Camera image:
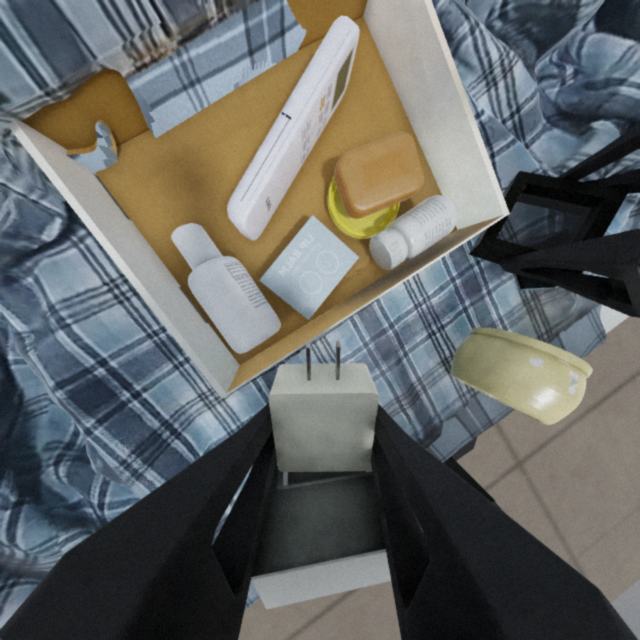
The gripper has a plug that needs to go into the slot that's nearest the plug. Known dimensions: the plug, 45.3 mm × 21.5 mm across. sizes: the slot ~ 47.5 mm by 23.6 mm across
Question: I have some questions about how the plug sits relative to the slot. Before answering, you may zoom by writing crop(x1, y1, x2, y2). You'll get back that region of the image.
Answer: crop(220, 310, 430, 520)
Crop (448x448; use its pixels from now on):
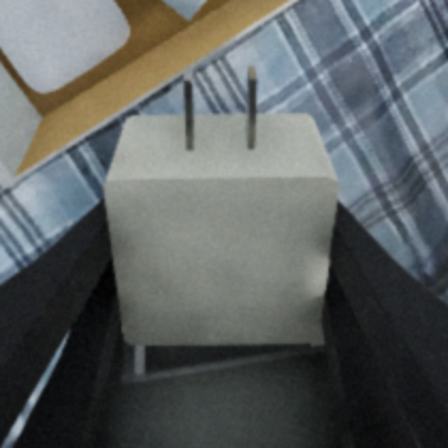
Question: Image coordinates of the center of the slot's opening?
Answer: (228, 305)
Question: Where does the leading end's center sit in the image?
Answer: (220, 300)
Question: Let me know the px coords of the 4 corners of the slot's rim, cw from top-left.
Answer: (138, 273), (302, 251), (334, 342), (134, 375)
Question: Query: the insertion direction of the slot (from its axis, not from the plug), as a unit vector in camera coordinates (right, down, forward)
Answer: [0.01, 0.90, 0.43]
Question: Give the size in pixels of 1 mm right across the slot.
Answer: 3.8
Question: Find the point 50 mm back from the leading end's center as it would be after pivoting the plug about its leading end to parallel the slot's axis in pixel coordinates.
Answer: (219, 150)
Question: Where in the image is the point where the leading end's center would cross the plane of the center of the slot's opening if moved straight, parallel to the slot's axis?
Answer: (220, 307)
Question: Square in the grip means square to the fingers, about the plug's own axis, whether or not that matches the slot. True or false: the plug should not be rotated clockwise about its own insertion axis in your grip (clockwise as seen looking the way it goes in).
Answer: False
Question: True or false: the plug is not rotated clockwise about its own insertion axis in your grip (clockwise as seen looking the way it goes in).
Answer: True
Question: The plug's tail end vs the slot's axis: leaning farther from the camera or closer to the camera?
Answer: farther
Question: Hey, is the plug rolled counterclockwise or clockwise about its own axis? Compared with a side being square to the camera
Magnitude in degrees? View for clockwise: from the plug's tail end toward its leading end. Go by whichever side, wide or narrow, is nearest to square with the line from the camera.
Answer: counterclockwise, 1°
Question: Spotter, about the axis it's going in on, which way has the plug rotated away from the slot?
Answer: Clockwise
